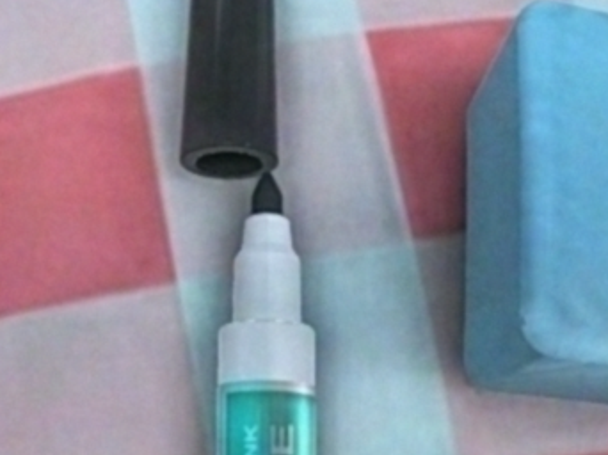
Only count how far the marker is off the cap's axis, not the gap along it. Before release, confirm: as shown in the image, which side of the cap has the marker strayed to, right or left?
Right
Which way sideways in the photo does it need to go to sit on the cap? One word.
left
